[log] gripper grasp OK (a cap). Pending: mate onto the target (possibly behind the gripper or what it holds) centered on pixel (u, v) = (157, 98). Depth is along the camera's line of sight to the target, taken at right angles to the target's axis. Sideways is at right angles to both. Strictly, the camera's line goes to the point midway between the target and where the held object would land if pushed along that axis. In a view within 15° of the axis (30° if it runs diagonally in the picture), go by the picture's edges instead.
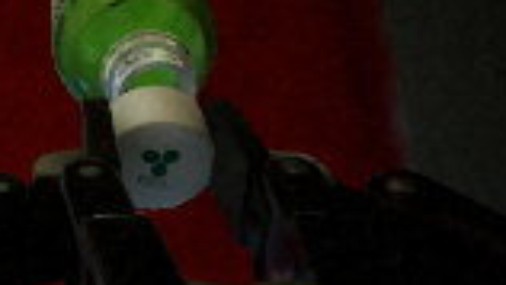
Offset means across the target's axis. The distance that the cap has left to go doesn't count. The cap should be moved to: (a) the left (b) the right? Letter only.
b
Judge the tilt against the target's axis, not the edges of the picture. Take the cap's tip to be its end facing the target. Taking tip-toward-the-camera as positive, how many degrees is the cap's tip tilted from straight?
9.3 degrees
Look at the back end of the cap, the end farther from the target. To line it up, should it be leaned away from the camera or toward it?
Toward it
